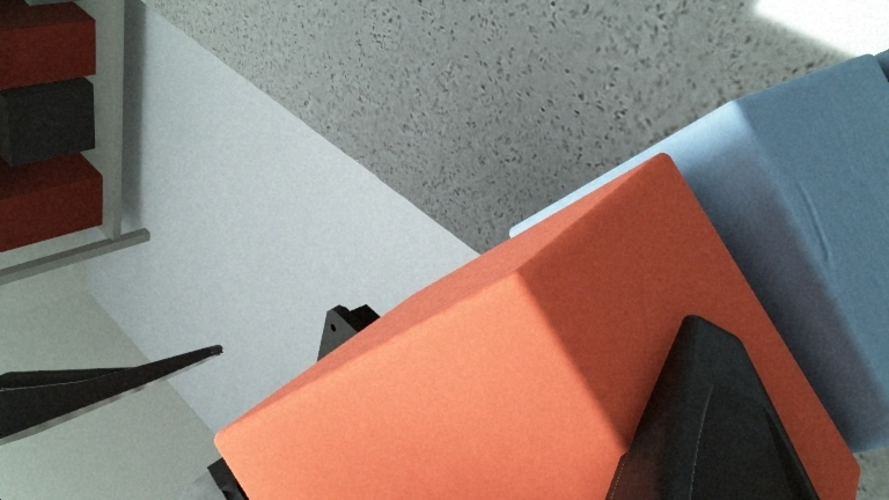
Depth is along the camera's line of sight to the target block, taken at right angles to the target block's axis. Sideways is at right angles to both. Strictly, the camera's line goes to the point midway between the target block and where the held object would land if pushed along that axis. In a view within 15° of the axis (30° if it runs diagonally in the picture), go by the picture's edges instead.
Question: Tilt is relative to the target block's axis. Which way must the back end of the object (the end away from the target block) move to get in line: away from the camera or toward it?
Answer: Away from the camera
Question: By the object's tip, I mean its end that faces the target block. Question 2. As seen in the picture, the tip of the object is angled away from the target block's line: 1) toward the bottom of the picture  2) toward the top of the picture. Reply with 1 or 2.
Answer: 2
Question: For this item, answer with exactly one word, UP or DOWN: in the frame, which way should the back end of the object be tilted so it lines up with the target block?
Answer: UP
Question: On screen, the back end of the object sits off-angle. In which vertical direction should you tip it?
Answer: Up
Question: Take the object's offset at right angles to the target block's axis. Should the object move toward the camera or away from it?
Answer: toward
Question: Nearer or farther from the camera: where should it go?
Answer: nearer
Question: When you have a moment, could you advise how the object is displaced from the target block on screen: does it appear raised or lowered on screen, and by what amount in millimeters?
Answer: Lowered, 1 mm
